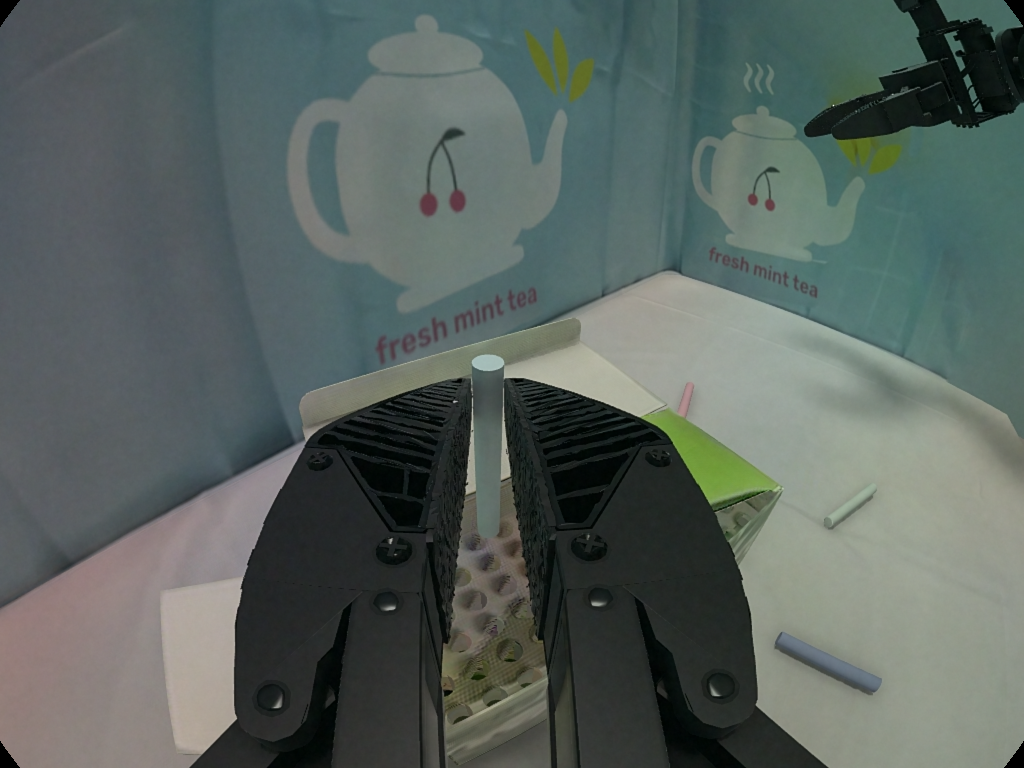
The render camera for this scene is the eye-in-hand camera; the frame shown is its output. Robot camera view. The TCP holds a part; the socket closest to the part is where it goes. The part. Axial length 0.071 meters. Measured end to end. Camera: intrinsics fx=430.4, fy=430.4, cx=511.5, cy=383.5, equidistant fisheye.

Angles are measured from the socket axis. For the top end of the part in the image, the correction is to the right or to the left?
left

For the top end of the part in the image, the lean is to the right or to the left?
right
